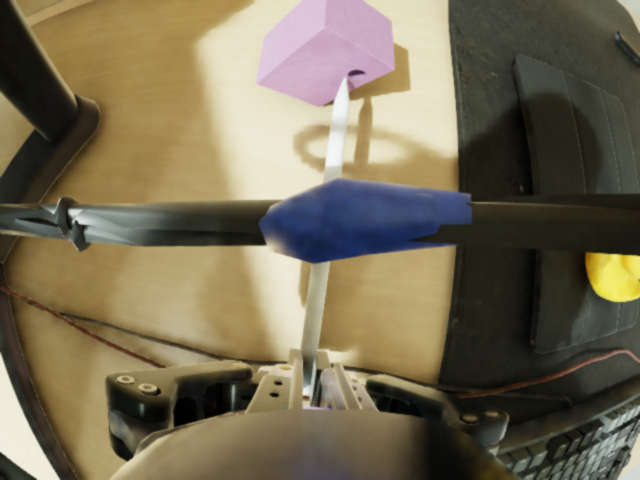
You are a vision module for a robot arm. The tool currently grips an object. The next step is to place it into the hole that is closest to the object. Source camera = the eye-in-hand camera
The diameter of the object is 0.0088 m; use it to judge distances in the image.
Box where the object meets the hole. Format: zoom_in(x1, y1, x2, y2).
zoom_in(300, 30, 400, 130)
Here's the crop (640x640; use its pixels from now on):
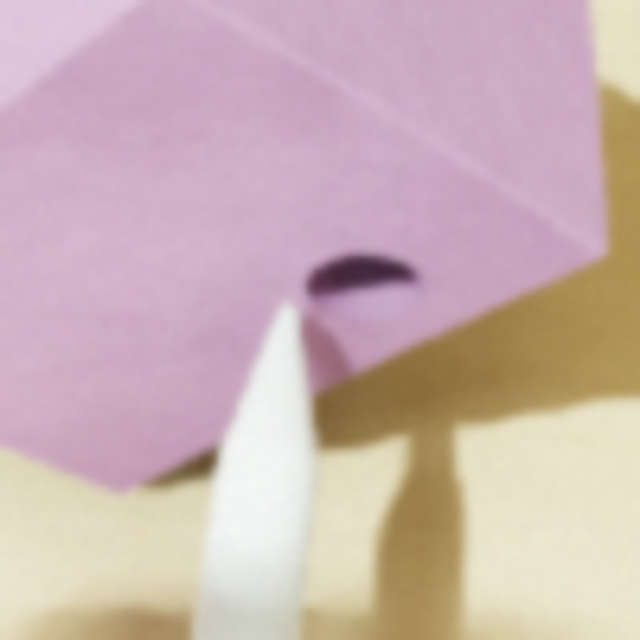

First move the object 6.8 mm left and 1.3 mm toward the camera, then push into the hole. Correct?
Not yet. That move goes the wrong way. Tilt the object's back end 4.5° right, pivoting on its leading end. Shift the object 6.8 mm right and 1.3 mm toward the camera. Then slide it straight in.

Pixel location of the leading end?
(289, 307)

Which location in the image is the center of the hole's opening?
(365, 288)

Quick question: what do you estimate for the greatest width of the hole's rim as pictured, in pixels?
120 px

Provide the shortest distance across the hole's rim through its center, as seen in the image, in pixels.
65 px

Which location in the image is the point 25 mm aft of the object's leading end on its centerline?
(258, 545)

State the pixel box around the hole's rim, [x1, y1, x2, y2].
[306, 255, 425, 319]

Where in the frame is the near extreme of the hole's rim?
(367, 255)

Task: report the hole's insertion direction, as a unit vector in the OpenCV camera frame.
[0.06, -1.00, 0.05]

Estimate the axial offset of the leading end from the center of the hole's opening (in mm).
1.6 mm

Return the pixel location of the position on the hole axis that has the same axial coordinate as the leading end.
(365, 302)

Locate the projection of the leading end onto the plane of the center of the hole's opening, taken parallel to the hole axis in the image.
(289, 293)
